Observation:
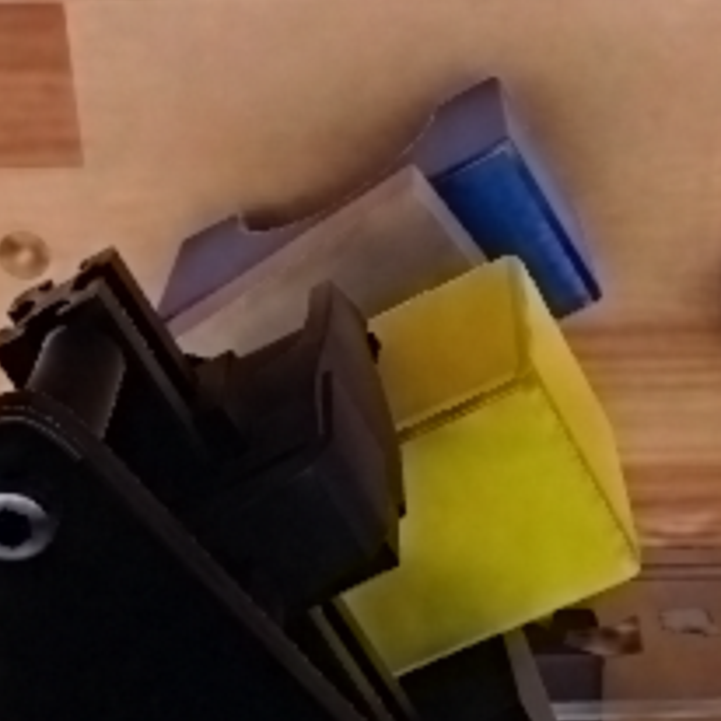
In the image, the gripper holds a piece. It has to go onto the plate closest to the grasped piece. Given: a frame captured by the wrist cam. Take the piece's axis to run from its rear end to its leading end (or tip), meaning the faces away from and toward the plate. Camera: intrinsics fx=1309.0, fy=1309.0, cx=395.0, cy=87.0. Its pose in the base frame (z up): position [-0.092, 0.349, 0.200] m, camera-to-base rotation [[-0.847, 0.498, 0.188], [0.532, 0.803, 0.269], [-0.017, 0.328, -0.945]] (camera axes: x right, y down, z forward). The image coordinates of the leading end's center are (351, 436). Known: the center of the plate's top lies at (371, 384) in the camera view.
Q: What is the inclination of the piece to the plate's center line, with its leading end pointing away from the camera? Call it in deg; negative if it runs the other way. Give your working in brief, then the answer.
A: If it were straight, the piece would be seen about 34° from end-on
It's seen about 33° from end-on
Its rear end leans 34 - 33 = 1° towards the camera, so its leading end points away from the camera
So: 1
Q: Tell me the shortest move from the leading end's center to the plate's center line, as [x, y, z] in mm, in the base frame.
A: [0.3, 4.1, 0.0]
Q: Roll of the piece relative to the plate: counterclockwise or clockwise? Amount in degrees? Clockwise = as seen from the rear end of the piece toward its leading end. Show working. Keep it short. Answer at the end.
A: Across its leading end, its midline runs from (148, 529) to (565, 338)
Matched to the plate, that would run from (166, 552) to (548, 312)
So it's rolled about 8° clockwise
So: 8° clockwise
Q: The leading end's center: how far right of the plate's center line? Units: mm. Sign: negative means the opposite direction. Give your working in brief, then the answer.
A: Leading end at (351, 436), plate at (371, 384)
Gap along the axis ≈ 18.1 mm
Pushed straight on, it lands at (357, 361)
Its miss has a component of 15.9 px left
Scale that way ≈ 7.08 px/mm
Offset = 15.9 / 7.08 = 2.2 mm
So: -2.2
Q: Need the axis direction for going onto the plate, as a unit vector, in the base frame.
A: [0.00, 0.00, -1.00]
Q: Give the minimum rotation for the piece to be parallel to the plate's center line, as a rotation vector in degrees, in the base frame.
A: [-1, 1, 0]
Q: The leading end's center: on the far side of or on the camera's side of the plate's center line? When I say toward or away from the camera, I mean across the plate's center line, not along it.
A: camera's side
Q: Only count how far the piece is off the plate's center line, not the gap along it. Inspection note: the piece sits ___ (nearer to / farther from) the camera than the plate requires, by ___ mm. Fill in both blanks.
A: Nearer to, 3.5 mm
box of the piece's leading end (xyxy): [91, 246, 614, 608]
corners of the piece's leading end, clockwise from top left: (91, 446), (515, 246), (614, 426), (202, 608)
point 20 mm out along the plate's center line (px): (366, 469)
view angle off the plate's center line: 32°
